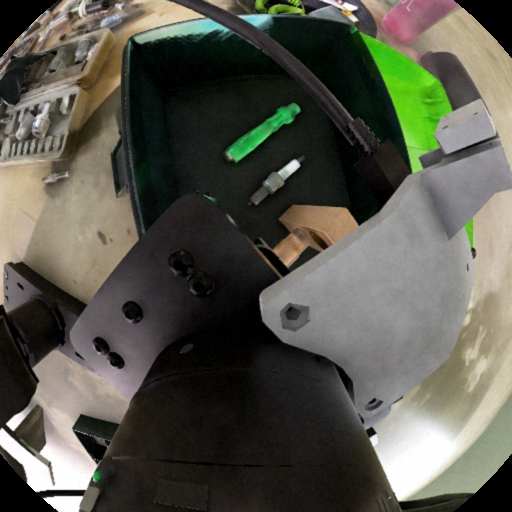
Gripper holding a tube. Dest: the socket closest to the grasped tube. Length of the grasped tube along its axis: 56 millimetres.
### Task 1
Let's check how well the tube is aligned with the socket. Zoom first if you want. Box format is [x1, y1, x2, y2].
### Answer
[250, 170, 350, 270]
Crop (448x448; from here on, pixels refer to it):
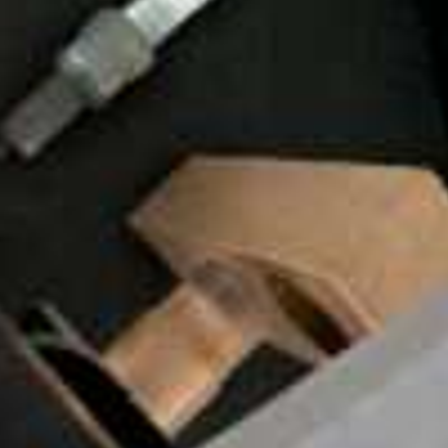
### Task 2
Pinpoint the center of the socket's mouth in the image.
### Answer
(317, 327)
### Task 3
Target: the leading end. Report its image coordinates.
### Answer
(241, 291)
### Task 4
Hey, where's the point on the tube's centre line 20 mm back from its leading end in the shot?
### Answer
(145, 386)
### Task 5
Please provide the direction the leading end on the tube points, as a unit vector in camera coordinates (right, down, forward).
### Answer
[0.71, -0.70, -0.03]
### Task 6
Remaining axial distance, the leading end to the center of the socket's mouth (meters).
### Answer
0.005 m
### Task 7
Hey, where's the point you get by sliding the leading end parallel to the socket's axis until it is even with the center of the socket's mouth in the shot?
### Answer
(266, 266)
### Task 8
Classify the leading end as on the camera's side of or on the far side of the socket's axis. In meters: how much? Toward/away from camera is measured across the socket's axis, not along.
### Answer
Hard to tell from this view: somewhere between 0.010 m to the camera's side and 0.004 m to the far side. A closer look or another angle would help.
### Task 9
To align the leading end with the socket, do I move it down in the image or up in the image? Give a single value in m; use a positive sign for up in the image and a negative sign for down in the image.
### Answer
-0.012
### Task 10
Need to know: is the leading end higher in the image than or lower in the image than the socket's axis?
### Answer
higher
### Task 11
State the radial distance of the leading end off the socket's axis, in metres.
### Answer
0.013 m
